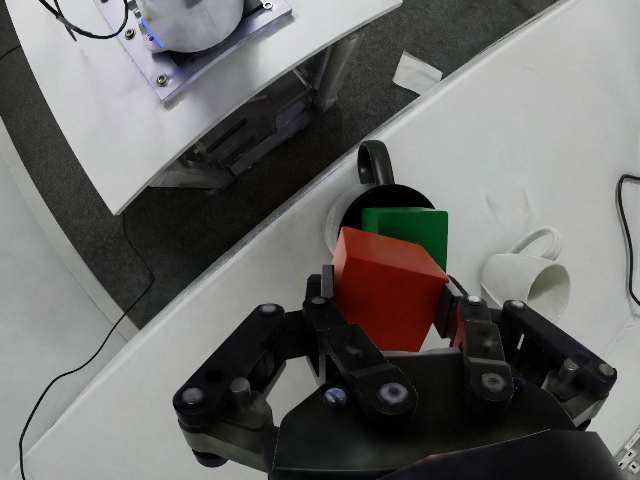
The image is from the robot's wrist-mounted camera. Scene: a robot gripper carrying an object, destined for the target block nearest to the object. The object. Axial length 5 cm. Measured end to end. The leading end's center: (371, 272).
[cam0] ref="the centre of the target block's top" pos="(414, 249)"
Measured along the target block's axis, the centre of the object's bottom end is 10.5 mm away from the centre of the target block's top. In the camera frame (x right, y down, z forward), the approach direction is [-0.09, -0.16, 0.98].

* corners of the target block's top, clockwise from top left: (378, 212), (449, 211), (446, 283), (378, 289)
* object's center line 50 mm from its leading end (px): (384, 316)
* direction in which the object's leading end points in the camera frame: [0.02, -0.31, 0.95]
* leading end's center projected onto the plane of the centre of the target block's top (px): (367, 268)
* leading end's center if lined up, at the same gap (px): (421, 252)
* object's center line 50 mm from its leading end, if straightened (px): (398, 301)
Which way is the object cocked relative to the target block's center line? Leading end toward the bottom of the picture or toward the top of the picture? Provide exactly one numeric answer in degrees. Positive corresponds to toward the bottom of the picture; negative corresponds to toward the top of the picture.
-9
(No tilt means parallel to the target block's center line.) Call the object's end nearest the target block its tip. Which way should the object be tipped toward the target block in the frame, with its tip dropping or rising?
dropping
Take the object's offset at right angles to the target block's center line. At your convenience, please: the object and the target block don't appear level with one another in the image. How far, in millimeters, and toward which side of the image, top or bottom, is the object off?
Toward the bottom, 11.4 mm
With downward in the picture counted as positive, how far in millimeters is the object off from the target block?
+11.4 mm
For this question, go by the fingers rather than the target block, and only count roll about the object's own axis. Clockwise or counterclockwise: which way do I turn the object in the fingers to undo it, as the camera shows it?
counterclockwise
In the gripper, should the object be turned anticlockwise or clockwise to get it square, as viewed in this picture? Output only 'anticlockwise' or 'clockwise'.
anticlockwise
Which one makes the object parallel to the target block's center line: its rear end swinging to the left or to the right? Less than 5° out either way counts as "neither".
right
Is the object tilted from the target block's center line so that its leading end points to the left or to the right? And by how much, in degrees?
right, 7°
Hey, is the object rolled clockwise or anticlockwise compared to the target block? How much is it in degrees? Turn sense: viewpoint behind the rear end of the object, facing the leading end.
clockwise, 15°
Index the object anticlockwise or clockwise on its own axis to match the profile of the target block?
anticlockwise
